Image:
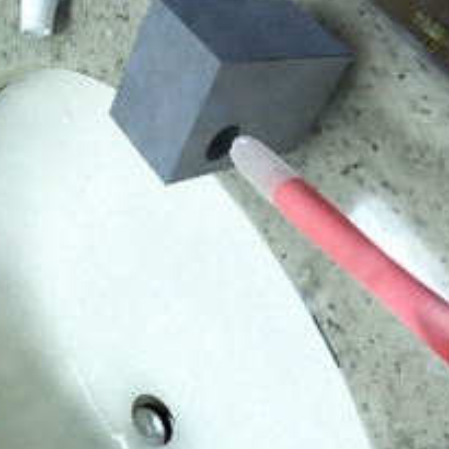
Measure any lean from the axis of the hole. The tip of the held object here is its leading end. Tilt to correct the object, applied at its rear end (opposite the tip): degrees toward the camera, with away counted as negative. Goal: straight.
-15°
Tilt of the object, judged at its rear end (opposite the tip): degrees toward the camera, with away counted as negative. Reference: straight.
15°
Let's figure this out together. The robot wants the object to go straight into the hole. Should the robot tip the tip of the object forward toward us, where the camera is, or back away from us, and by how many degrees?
Forward toward us, 15 degrees.
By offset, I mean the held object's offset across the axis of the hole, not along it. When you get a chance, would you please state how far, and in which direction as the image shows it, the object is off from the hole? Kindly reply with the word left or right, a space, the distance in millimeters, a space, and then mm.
right 3.1 mm
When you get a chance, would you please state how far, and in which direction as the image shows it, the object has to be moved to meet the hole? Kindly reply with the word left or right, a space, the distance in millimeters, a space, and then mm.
left 3.1 mm
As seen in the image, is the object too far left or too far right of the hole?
Too far right
